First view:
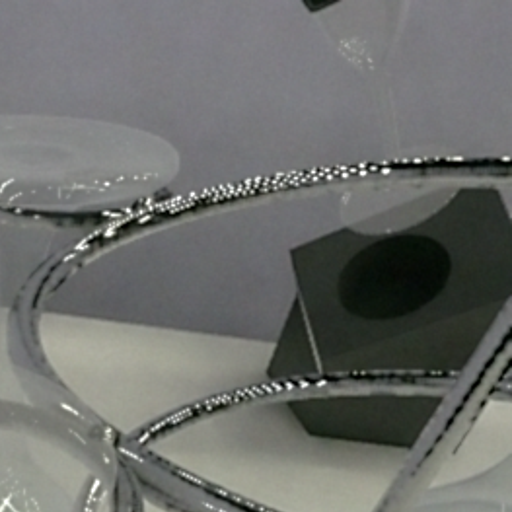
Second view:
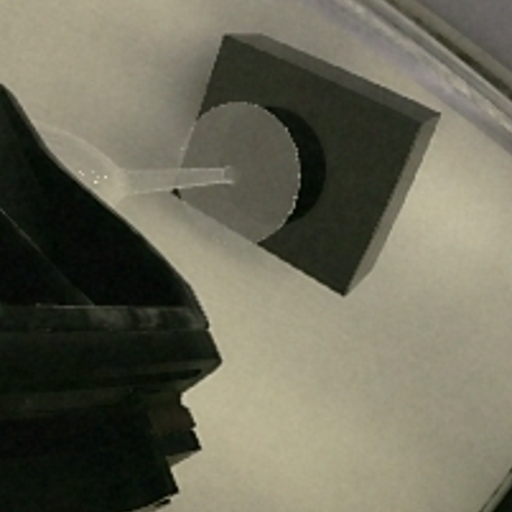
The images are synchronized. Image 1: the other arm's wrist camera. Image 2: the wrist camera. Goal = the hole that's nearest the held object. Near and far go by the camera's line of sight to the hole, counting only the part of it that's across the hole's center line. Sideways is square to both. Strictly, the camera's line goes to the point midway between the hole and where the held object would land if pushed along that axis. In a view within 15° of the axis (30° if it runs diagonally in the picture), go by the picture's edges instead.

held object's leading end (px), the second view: (236, 173)
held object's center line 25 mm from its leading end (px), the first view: (392, 153)
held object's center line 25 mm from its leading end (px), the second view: (203, 176)
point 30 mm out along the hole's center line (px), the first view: (390, 242)
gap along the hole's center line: 54.5 mm
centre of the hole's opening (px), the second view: (270, 166)
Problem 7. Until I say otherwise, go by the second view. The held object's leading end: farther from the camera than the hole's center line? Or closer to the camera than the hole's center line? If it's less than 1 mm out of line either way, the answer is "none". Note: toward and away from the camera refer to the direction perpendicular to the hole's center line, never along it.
closer
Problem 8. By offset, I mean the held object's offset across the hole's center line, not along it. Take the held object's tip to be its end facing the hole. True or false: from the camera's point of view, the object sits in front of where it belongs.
True
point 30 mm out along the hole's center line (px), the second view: (241, 177)
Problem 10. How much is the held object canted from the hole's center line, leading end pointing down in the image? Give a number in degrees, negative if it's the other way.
7.4
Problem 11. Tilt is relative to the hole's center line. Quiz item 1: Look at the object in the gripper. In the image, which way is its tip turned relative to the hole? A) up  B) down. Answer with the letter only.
B
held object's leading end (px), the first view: (399, 190)
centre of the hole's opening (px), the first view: (391, 276)
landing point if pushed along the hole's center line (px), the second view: (291, 153)
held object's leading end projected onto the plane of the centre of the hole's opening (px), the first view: (402, 258)
